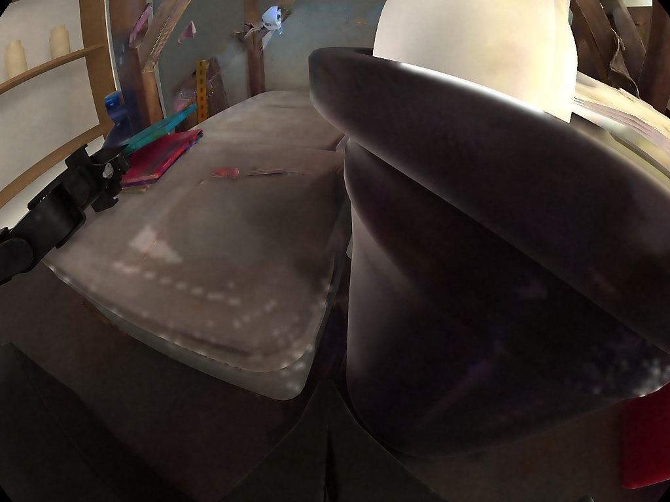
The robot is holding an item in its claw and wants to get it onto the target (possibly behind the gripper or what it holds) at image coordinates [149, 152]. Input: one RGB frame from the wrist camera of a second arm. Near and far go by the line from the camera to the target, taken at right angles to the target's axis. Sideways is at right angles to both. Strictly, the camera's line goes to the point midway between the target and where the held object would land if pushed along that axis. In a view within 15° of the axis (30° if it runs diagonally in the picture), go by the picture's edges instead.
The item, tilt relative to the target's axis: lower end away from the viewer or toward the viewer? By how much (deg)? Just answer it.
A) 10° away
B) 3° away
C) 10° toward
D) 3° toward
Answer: C
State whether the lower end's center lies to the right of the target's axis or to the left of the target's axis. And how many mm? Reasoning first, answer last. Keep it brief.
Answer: Lower end at x=147, y=137, target at x=149, y=152
Gap along the axis ≈ 33.0 mm
Pushed straight on, it lands at x=152, y=153
Its miss has a component of 1.9 px to the right
Scale that way ≈ 0.5 px/mm
Offset = 1.9 / 0.5 = 3.8 mm
Answer: 3.8 mm right
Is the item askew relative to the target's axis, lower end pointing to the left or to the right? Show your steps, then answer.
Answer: Lower end at x=147, y=137
10 mm back along its center line: x=145, y=133
If it were straight, that would be at x=146, y=133
The difference has a component of 1.0 px to the left
At about 0.51 px/mm, that's 1.0 / 0.51 = 2.0 mm
Its back end leans asin(2.0 / 10) = 12° that way, so its lower end points to the right
Answer: right
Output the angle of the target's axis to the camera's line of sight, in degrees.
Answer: 73
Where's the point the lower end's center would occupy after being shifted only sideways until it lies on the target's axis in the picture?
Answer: x=145, y=137
